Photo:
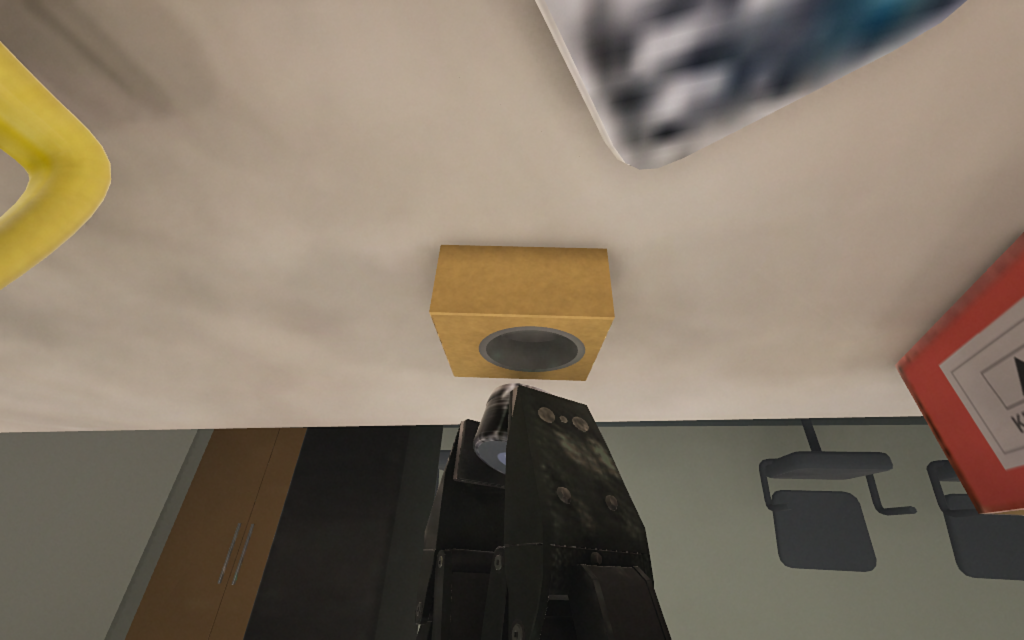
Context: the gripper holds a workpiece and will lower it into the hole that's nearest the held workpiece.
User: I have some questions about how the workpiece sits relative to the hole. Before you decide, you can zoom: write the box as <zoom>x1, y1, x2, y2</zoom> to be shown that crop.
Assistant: <zoom>460, 280, 630, 450</zoom>
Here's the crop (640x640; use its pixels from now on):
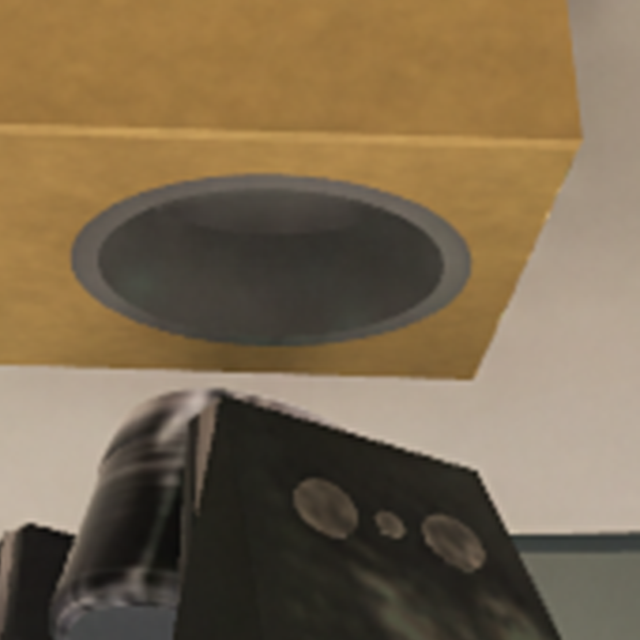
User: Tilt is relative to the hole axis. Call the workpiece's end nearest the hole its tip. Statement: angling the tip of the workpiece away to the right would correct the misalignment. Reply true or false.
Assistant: false
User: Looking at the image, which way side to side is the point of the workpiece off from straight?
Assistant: Right
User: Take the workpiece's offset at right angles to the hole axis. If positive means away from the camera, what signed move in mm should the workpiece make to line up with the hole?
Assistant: -11.8 mm
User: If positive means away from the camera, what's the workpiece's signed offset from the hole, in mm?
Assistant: +11.8 mm
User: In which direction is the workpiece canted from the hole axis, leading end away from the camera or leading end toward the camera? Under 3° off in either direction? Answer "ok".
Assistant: Away
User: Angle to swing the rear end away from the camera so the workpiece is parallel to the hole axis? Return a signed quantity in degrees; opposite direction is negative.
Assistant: 15
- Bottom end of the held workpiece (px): [267, 489]
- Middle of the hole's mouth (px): [270, 270]
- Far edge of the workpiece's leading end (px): [256, 567]
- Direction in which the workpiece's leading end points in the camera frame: [0.31, -0.68, 0.66]
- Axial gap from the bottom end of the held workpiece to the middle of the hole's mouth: 17.8 mm
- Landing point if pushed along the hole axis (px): [269, 319]
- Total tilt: 21°
